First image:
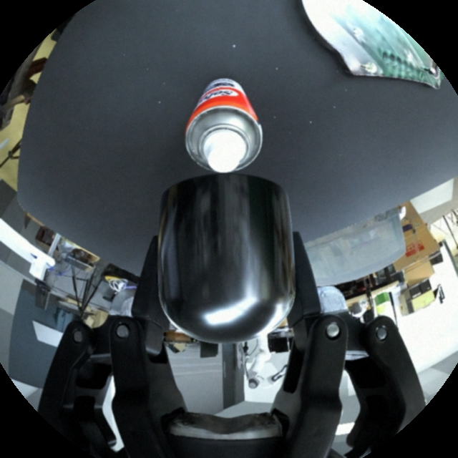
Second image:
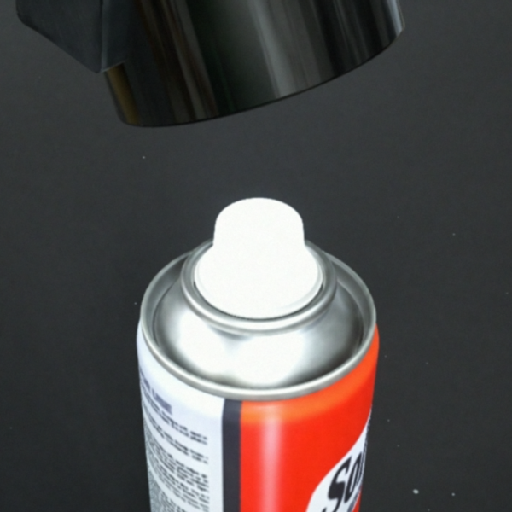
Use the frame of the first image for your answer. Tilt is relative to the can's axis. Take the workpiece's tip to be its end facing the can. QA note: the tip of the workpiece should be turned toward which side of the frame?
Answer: Right
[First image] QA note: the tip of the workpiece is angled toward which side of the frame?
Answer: Left
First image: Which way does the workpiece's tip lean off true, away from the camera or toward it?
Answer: Toward
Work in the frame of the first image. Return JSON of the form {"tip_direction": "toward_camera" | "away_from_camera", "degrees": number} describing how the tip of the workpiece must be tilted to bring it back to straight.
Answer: {"tip_direction": "away_from_camera", "degrees": 22}
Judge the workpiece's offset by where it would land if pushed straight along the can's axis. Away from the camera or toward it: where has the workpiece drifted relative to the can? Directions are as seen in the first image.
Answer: Away from it
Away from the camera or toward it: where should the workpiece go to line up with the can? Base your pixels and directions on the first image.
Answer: Toward it
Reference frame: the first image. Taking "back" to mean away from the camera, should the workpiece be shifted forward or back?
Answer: forward
